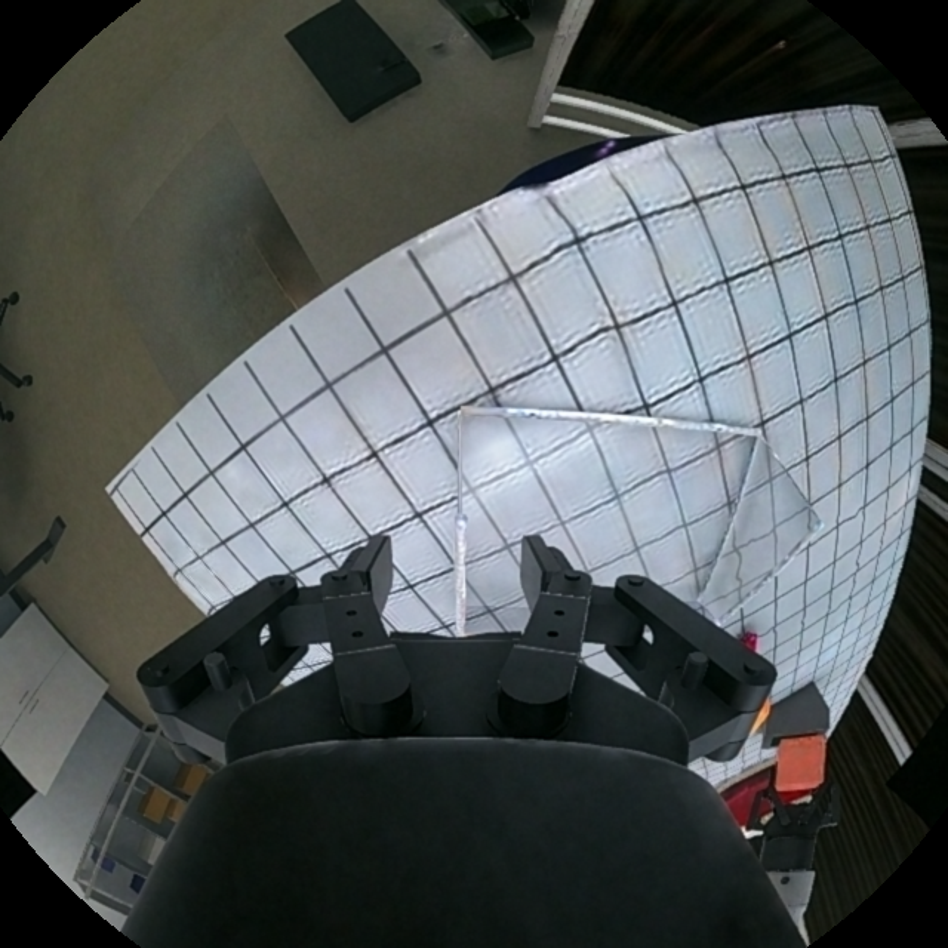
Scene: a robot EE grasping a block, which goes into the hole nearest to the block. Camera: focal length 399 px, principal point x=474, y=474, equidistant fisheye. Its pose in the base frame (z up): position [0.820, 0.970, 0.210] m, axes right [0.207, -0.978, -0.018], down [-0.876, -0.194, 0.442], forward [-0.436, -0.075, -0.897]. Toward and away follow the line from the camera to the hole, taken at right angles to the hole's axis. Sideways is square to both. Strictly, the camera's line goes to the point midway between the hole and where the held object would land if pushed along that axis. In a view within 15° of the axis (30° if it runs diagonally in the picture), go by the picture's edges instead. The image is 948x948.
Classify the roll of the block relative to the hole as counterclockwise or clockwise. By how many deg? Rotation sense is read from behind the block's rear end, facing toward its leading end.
1 degree counterclockwise
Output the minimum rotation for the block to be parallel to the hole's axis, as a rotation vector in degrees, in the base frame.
[0, 0, 0]
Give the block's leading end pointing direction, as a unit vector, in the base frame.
[0.36, -0.28, -0.89]
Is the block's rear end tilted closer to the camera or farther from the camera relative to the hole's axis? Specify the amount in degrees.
0 degrees
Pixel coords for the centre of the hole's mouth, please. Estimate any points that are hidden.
x=793, y=740
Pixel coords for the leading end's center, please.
x=800, y=742
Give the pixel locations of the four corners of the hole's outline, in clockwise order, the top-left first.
x=773, y=736, x=818, y=732, x=811, y=743, x=769, y=746
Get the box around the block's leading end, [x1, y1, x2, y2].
[777, 734, 826, 748]
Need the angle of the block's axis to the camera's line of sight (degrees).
78
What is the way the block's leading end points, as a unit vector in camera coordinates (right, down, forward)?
[0.36, -0.65, 0.67]
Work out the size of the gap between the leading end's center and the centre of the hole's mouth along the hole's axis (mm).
5.4
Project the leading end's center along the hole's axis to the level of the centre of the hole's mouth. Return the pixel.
x=801, y=738
